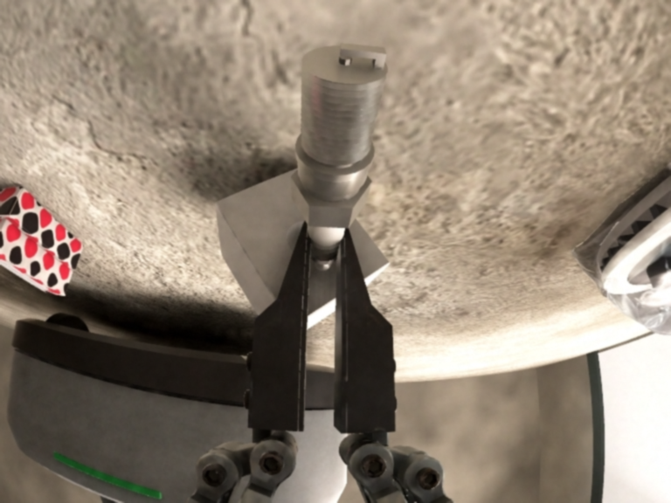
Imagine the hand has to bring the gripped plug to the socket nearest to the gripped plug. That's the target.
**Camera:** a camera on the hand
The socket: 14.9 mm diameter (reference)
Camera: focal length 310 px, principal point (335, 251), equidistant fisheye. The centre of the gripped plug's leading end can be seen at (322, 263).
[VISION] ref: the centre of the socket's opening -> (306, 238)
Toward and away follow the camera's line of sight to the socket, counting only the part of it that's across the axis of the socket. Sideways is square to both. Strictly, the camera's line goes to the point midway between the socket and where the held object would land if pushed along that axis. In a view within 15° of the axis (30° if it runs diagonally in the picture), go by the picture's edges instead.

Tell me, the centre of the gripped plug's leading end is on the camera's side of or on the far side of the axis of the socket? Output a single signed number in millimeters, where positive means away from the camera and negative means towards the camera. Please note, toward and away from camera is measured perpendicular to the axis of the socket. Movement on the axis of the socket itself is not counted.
-7.9
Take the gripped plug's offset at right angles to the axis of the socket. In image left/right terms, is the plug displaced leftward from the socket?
No
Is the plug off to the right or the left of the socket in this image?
The right
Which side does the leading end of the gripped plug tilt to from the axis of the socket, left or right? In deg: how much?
Right, 11°
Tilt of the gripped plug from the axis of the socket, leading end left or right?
Right
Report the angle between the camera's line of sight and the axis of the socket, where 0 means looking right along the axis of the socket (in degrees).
30°
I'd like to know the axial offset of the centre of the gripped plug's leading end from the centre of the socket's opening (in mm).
2.9 mm
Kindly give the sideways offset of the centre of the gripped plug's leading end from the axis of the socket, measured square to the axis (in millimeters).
11.9 mm
